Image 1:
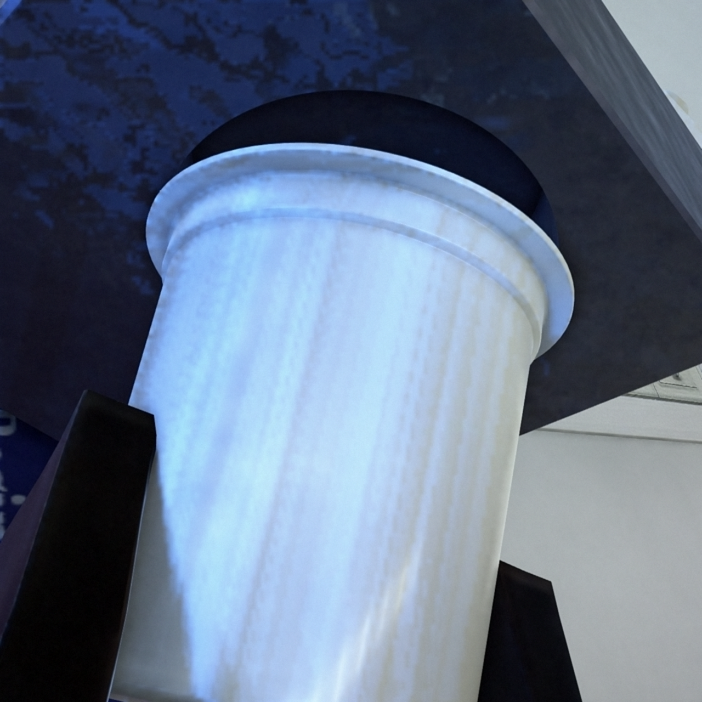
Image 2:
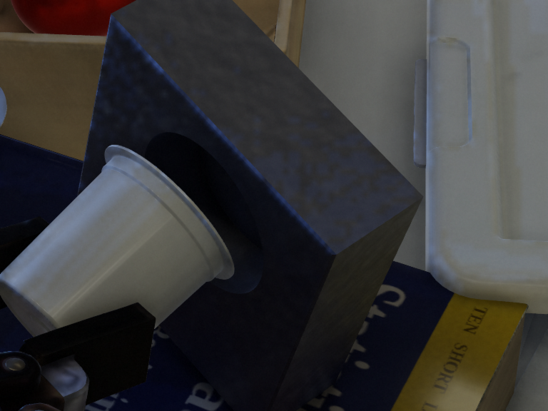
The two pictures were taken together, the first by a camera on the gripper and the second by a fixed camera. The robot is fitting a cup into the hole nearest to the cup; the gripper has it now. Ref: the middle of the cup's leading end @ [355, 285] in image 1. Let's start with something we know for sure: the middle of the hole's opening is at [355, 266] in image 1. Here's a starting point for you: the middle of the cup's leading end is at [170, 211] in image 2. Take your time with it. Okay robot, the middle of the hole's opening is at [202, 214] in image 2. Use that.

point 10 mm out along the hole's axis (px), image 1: [348, 324]
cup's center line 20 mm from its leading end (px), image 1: [317, 449]
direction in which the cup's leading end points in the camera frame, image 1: [0.20, -0.88, 0.43]
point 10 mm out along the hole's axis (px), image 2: [174, 231]
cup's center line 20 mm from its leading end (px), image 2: [116, 262]
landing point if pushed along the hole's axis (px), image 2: [196, 195]
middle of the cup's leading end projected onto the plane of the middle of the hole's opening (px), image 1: [361, 232]
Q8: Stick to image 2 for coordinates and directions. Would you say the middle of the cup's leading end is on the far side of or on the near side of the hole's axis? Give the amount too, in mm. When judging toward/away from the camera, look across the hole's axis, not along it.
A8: 2.5 mm to the near side
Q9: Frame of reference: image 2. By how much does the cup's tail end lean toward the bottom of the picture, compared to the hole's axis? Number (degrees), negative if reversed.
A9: 12
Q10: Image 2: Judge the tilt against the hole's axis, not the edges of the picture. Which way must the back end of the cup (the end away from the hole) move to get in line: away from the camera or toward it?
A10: Toward it
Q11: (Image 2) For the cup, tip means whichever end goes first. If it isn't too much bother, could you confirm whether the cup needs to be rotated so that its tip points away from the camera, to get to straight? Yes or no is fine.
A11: Yes
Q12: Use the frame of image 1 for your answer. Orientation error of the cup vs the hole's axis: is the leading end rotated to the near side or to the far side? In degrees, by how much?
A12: 16 degrees to the near side
